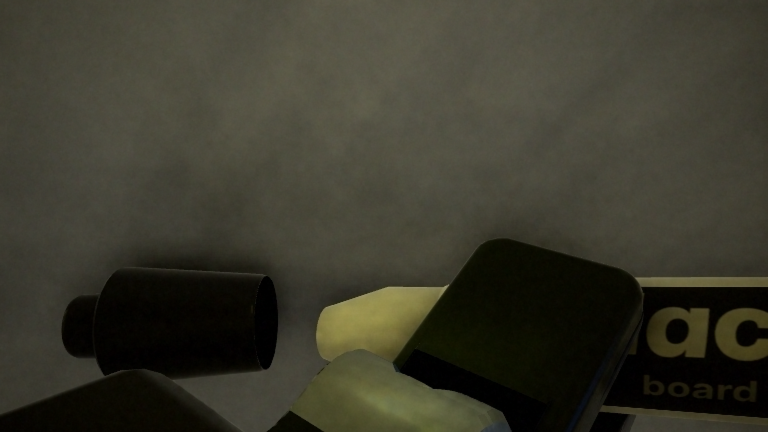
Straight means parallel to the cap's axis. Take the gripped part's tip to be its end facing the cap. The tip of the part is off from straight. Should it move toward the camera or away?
toward
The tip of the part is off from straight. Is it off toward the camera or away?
away
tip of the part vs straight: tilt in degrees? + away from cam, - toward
+15.6°
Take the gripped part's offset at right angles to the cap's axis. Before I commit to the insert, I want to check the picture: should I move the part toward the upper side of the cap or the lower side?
Move it toward the upper side in the picture.
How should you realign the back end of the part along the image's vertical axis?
Tilt it up
